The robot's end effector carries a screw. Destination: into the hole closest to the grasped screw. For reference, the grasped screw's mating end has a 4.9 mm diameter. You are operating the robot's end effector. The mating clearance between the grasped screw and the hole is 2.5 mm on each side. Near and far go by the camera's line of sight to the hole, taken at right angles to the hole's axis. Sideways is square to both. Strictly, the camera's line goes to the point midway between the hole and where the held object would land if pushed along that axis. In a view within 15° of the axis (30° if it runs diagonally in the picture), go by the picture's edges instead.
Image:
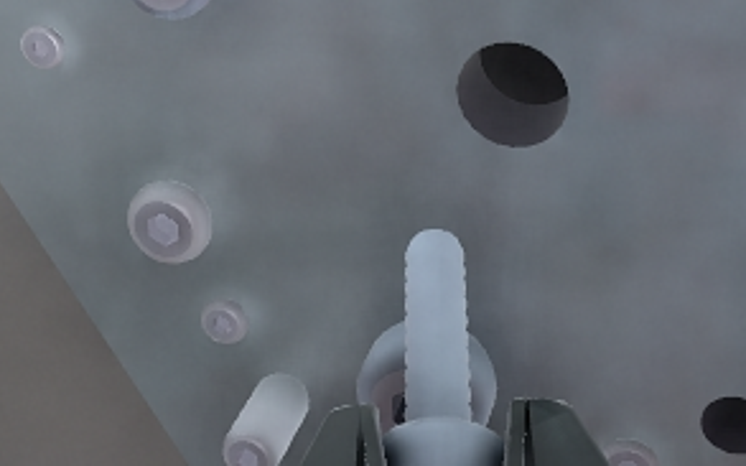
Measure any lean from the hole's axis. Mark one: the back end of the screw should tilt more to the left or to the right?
left
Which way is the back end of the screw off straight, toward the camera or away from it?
Away from the camera, by 3°.
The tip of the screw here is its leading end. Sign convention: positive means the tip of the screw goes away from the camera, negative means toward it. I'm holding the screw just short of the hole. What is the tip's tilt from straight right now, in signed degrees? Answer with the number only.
-3
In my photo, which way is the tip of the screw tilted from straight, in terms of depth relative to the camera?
Toward the camera
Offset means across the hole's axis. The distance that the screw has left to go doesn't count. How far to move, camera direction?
11.7 mm toward the camera.
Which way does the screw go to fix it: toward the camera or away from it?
Toward the camera, 11.7 mm.
